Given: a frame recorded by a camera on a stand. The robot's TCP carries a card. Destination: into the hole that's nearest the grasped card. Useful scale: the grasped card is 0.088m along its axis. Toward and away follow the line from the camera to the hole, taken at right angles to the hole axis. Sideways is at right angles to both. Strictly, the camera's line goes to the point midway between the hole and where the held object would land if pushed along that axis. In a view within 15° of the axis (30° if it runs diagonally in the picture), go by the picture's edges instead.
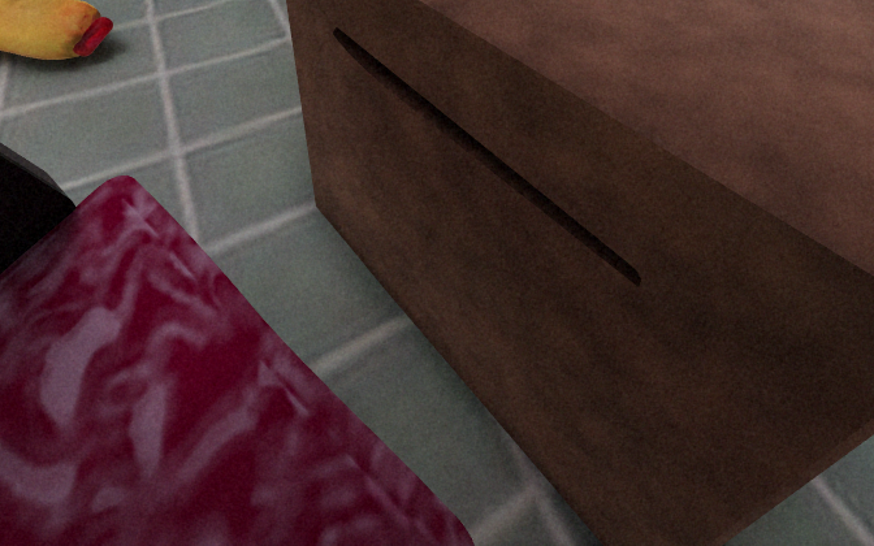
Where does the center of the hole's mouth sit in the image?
(451, 131)
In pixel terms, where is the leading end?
(259, 307)
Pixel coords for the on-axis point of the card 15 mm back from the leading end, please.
(126, 462)
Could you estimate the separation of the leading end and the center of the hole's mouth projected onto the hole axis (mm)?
33.4 mm
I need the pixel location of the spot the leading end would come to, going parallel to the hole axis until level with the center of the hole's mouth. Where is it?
(483, 143)
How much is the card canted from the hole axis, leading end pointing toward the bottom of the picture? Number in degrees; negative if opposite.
-16
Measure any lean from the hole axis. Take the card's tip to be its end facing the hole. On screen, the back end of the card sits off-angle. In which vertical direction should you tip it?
Up
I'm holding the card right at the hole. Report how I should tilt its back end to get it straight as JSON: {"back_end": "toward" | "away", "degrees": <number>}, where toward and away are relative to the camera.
{"back_end": "toward", "degrees": 10}
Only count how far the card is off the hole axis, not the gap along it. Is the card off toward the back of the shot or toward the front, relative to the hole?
Toward the front
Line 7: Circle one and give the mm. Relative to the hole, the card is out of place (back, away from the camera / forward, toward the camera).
Forward, toward the camera, 5.3 mm
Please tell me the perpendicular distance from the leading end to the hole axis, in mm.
6.6 mm
